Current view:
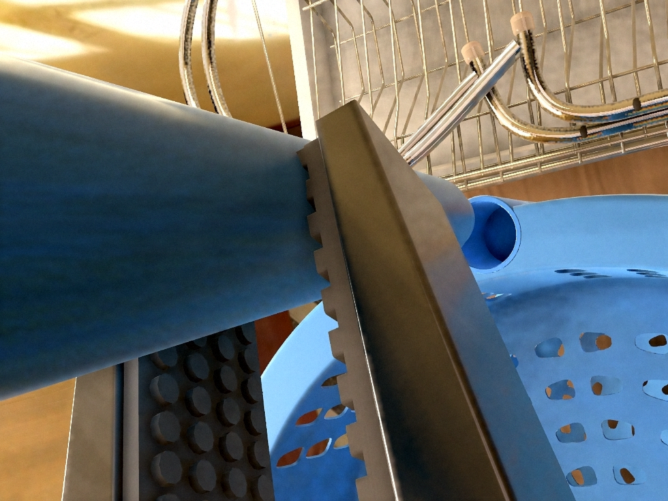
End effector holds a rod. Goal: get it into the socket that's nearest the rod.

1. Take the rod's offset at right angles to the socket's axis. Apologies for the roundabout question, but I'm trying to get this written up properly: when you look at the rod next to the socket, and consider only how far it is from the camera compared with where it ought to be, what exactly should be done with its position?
Move it closer to the camera
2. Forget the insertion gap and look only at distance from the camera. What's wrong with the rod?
Too far from the camera.
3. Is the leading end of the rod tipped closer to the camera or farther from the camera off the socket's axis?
farther
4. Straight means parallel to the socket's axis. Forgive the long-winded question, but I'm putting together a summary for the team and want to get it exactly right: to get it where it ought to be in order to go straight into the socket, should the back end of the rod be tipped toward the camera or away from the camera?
Away
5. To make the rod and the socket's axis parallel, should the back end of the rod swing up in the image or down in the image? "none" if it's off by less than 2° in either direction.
none
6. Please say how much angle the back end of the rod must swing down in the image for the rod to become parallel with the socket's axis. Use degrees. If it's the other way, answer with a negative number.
-1
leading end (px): (443, 219)
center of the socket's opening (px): (482, 234)
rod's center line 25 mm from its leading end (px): (422, 219)
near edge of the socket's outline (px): (516, 235)
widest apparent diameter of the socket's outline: 67 px
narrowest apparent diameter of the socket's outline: 64 px
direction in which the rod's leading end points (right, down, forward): [0.36, -0.05, 0.93]
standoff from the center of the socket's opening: 16.7 mm
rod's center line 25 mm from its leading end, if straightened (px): (400, 218)
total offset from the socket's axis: 6.6 mm
